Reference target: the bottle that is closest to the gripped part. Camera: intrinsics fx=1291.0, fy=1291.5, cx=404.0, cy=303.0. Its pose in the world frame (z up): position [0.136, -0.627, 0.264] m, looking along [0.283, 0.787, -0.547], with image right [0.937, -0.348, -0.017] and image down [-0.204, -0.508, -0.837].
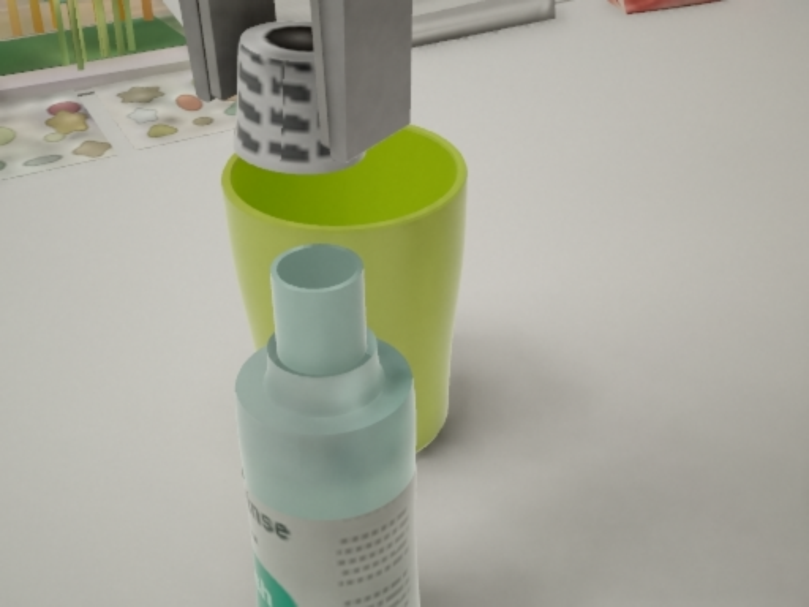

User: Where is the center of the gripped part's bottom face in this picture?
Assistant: [299, 147]
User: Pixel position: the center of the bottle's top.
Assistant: [316, 267]
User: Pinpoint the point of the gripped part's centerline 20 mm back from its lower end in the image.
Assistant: [302, 54]
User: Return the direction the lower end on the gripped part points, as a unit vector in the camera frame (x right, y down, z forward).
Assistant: [-0.07, 0.87, 0.50]
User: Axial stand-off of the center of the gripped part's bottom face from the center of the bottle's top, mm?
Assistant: 25.7 mm
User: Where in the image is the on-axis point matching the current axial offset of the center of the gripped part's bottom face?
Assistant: [310, 159]
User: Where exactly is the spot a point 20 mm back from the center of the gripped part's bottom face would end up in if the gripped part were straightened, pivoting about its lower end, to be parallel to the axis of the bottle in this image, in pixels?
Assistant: [293, 56]
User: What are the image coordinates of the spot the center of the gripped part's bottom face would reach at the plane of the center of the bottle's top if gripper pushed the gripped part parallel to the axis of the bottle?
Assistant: [306, 253]
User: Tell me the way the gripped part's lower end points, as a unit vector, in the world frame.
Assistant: [-0.10, -0.02, -0.99]
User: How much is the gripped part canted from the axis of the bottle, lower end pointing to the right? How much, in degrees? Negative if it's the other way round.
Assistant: -5
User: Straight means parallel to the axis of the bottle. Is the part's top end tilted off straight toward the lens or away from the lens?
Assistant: Away from the lens, 3 degrees.
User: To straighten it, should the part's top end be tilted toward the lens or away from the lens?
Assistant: Toward the lens, 3 degrees.
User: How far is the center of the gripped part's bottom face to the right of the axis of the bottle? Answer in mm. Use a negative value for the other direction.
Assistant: -1.9
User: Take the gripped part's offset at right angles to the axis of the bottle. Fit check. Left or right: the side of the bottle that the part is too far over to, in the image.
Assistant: Left
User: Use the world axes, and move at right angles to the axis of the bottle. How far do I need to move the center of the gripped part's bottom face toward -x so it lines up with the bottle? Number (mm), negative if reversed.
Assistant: -0.3
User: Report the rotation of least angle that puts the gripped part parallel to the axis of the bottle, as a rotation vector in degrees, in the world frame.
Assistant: [1, -6, 0]
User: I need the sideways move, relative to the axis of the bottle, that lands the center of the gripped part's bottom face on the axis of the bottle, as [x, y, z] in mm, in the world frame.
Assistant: [0.3, -6.3, 0.0]
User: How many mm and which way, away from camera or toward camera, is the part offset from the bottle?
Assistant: 6.0 mm away from the camera.
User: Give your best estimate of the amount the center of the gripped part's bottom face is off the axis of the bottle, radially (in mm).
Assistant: 6.3 mm
